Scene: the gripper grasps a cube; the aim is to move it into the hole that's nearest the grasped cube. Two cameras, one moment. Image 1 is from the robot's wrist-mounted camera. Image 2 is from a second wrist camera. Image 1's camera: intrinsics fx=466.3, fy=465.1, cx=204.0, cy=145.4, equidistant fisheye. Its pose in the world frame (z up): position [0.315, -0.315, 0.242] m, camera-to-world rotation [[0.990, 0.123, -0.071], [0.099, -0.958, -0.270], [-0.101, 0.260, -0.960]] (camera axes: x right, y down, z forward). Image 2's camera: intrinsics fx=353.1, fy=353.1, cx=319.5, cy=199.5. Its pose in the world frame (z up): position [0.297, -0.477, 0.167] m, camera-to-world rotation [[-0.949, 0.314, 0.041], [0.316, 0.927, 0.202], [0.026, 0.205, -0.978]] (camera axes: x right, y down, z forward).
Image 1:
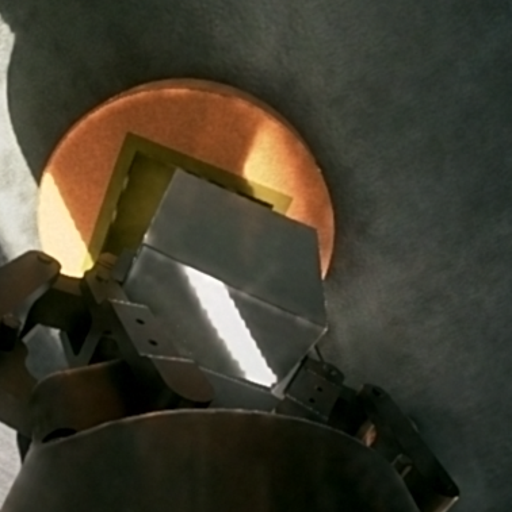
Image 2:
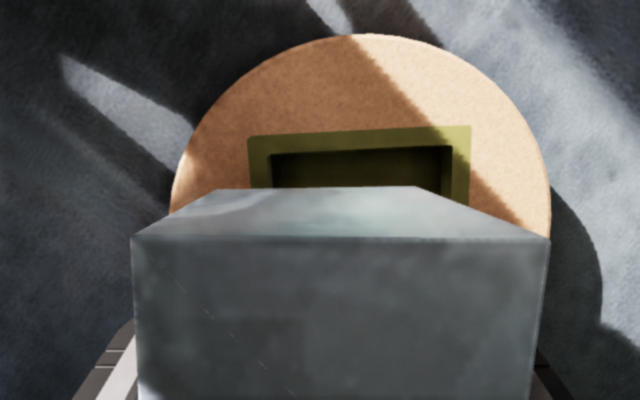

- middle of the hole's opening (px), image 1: (179, 239)
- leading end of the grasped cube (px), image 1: (217, 260)
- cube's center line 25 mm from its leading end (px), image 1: (212, 289)
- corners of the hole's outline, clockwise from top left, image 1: (135, 149), (274, 205), (217, 316), (95, 267)
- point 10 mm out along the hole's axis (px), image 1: (176, 248)
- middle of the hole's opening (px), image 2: (362, 239)
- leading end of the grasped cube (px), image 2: (317, 282)
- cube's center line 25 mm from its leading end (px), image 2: (318, 318)
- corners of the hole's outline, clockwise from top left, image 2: (266, 153), (452, 144), (447, 315), (280, 325)
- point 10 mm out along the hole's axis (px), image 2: (365, 247)
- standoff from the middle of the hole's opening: 21 mm
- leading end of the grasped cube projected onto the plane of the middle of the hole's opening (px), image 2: (316, 260)
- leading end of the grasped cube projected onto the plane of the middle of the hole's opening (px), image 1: (220, 240)

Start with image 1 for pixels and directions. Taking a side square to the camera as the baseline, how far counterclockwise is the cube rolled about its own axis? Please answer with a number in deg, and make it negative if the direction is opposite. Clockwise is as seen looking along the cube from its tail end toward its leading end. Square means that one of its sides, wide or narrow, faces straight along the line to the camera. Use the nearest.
-17

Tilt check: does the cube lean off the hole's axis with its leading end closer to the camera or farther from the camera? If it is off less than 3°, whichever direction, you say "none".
none

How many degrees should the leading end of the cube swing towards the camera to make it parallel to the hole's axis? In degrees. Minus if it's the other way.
-1

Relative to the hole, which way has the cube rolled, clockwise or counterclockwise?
clockwise

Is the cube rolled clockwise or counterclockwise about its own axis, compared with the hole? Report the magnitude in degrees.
2° clockwise

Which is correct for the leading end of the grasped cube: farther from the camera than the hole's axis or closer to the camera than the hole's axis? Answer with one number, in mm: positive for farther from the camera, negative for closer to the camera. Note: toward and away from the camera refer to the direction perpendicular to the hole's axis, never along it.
-5

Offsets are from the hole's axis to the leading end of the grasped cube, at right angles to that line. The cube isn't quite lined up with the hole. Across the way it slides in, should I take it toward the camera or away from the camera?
away

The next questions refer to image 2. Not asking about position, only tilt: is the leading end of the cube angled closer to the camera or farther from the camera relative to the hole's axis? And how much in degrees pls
1° farther

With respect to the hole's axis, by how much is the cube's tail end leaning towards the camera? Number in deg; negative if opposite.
+1
